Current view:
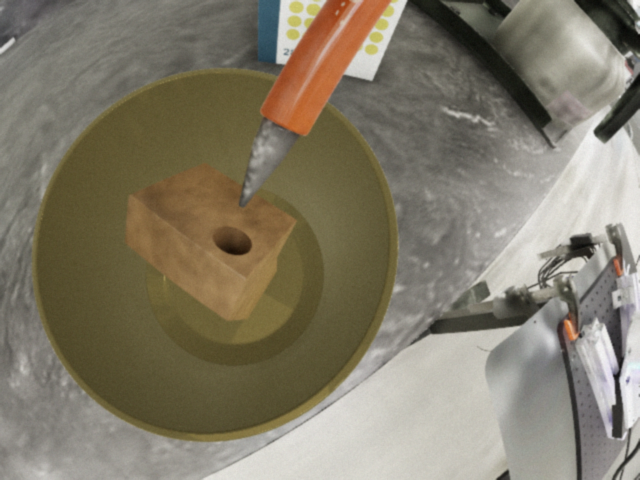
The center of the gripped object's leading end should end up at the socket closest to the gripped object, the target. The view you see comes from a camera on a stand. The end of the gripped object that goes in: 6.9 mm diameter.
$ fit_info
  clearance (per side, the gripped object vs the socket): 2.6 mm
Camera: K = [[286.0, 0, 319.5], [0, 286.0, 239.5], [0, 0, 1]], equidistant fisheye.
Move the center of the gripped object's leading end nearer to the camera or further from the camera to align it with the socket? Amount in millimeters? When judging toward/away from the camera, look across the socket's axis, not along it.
5 mm further
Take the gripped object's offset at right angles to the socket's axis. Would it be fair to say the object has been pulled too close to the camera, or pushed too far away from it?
pulled
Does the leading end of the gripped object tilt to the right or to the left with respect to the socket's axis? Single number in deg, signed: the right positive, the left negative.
-3
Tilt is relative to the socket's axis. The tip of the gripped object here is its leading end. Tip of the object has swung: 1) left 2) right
1
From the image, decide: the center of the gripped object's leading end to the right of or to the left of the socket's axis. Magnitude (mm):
1 mm left
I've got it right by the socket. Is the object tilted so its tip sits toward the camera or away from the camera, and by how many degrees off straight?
Tip toward the camera, 9°
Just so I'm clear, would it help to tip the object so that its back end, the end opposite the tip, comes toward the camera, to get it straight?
Yes
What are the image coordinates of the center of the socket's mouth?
(232, 240)
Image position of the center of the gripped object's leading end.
(241, 206)
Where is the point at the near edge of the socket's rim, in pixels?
(227, 253)
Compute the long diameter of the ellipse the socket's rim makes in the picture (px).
41
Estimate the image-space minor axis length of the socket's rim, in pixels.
26
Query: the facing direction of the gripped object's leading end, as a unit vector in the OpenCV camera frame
[-0.49, 0.79, 0.37]
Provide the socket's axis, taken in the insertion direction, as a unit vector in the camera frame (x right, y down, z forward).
[-0.46, 0.72, 0.51]
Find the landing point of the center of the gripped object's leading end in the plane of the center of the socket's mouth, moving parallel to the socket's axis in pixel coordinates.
(224, 250)
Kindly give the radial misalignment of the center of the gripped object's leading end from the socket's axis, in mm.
5
